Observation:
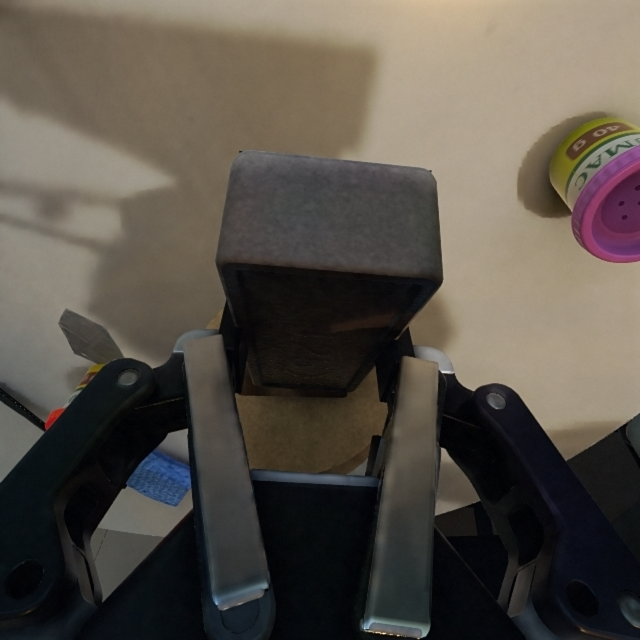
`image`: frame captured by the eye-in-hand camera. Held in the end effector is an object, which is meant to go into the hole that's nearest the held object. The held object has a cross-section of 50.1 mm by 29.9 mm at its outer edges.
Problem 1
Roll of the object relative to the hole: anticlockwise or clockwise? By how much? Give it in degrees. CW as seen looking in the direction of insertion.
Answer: 0.3° clockwise
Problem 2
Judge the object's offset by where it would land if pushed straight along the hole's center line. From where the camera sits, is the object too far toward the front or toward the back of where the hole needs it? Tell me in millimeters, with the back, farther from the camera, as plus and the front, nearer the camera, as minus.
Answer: -3 mm
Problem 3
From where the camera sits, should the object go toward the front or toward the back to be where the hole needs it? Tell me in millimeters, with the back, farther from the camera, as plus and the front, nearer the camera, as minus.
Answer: +3 mm
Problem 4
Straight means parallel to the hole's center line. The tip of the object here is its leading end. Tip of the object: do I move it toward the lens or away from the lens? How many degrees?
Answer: Toward the lens, 8.8°
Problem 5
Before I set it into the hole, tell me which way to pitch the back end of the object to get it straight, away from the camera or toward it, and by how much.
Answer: Away from the camera by 8.8°
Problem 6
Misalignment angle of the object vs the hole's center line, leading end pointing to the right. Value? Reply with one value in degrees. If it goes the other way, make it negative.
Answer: -6.2
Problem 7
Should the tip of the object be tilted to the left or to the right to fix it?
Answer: The tip should be tilted to the right.
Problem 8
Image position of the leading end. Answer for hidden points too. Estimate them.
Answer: [305, 361]
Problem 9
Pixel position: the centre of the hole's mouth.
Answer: [294, 363]
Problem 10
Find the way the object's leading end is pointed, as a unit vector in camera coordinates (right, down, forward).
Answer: [-0.09, 0.36, 0.93]
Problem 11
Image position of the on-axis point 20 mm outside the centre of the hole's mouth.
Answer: [289, 347]
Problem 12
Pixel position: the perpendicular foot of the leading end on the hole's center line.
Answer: [292, 359]
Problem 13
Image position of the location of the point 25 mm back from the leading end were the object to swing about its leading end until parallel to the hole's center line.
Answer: [300, 340]
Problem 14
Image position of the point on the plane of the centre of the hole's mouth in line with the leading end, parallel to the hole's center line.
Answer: [306, 365]
